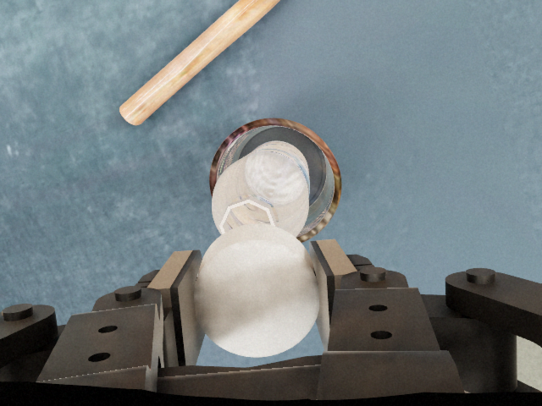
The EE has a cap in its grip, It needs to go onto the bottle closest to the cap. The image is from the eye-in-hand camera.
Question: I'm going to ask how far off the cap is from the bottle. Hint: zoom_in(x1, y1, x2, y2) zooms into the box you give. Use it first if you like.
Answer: zoom_in(140, 116, 430, 406)
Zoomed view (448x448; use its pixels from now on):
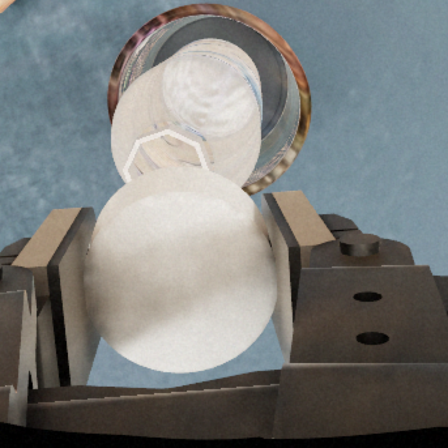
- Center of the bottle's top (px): (166, 172)
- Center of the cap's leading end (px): (180, 252)
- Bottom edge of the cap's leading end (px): (181, 333)
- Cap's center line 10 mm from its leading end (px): (180, 276)
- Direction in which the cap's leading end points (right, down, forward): [-0.02, -0.25, 0.97]
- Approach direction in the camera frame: [0.07, -0.16, 0.99]
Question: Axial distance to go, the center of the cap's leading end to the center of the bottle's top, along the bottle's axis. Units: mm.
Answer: Can't tell exactly when looking along the axis: about 85 to 110 mm. A look from the side would help.
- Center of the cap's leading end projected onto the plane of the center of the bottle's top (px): (212, 152)
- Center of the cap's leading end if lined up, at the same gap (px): (104, 284)
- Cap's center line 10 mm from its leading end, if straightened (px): (174, 271)
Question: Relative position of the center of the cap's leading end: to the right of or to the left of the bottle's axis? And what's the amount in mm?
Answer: 13 mm right
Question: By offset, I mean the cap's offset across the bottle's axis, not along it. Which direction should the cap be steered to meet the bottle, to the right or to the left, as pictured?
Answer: It should be steered to the left.
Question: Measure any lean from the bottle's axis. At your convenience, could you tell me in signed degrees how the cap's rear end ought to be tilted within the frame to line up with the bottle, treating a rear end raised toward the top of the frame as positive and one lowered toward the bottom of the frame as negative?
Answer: +5.4°
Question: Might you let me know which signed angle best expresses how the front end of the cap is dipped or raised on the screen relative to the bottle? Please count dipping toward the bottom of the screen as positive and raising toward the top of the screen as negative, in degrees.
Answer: -5.4°
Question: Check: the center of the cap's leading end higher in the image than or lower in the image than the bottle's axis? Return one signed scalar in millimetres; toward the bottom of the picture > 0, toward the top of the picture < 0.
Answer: -6
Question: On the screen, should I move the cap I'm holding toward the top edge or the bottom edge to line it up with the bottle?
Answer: bottom
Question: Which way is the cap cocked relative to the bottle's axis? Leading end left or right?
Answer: Left
